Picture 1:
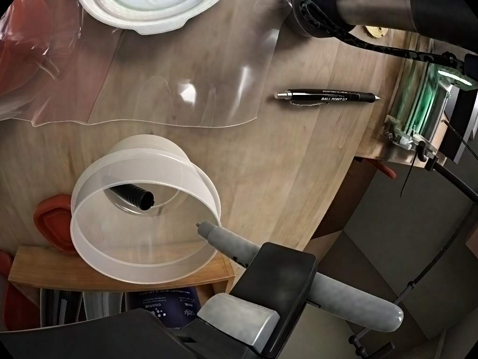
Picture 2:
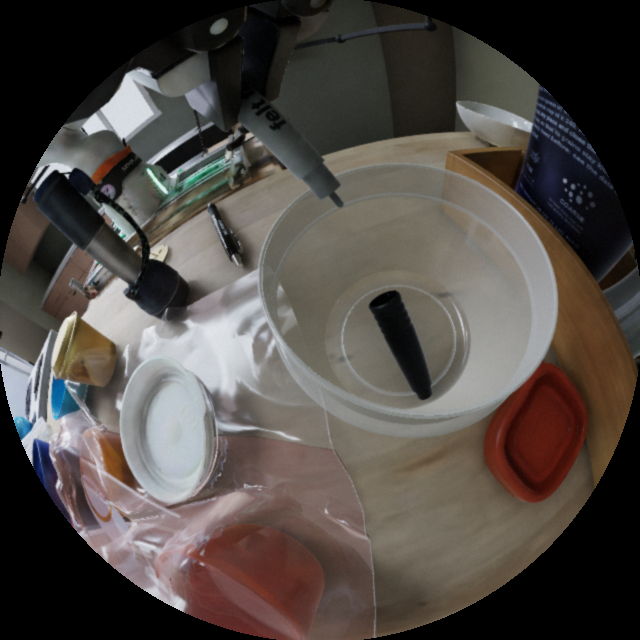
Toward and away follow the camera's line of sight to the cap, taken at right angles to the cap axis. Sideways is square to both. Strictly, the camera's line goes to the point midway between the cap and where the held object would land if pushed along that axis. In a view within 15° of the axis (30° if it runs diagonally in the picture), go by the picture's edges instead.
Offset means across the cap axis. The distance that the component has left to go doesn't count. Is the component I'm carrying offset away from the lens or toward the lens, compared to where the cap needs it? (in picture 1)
It's offset away from the lens.

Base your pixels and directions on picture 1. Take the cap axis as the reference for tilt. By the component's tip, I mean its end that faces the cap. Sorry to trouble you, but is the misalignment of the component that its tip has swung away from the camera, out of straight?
Yes
